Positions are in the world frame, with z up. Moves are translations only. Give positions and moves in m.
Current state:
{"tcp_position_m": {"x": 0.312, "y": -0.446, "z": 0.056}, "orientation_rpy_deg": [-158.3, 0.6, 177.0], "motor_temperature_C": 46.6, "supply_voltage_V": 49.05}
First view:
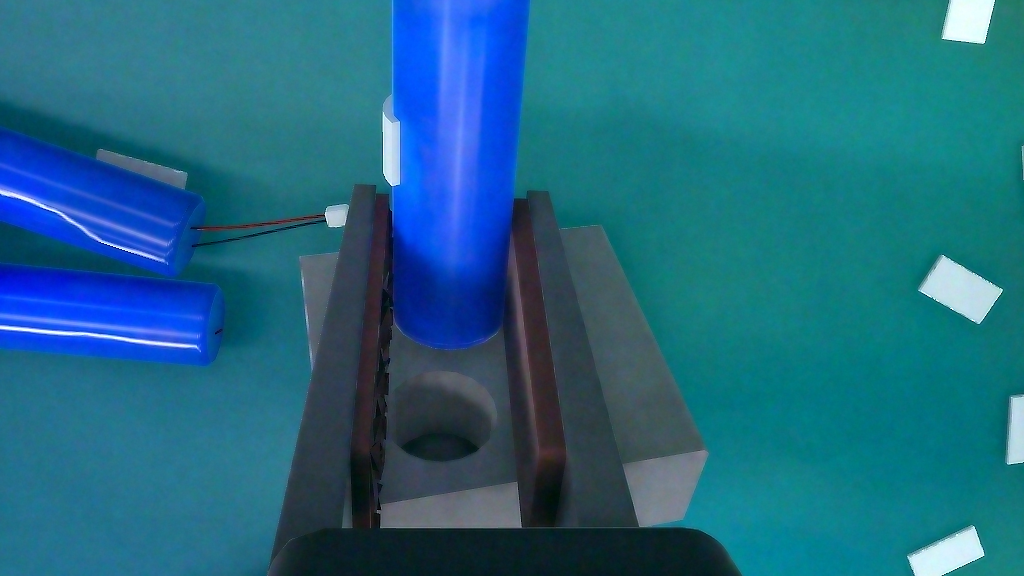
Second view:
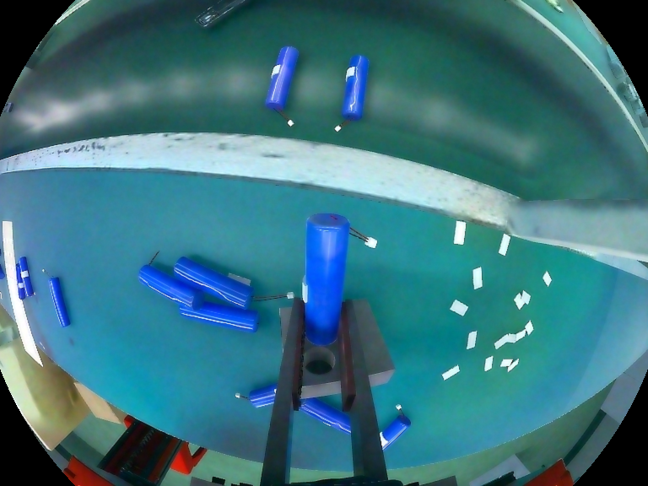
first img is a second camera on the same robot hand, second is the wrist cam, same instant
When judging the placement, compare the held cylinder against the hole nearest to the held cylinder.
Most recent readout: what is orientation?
[-158.3, 0.6, 177.0]
